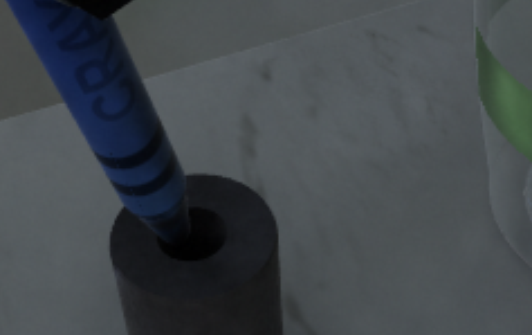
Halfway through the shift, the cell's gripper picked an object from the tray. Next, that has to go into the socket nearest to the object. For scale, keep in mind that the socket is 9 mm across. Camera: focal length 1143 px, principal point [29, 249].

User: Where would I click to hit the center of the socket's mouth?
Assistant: [191, 233]
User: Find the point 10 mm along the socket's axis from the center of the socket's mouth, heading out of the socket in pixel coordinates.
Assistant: [184, 179]
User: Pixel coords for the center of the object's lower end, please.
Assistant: [177, 233]
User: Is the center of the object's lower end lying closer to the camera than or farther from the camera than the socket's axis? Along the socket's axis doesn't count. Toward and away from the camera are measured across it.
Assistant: closer
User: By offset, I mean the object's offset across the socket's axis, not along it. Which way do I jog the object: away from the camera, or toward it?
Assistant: away
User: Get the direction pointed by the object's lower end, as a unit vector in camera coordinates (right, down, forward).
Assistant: [0.34, 0.43, 0.84]
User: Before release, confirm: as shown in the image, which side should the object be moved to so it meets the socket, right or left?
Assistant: Right
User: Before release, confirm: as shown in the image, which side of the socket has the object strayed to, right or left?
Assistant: Left
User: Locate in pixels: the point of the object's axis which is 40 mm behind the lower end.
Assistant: [80, 45]
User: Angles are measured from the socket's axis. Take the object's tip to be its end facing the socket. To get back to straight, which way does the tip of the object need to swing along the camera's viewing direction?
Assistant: Toward the camera
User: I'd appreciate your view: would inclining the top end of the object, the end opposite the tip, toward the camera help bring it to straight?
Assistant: No
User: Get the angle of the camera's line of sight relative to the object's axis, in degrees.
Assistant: 30°
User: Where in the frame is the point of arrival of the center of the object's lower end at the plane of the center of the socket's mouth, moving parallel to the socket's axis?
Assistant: [179, 251]
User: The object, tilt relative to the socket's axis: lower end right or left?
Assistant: right
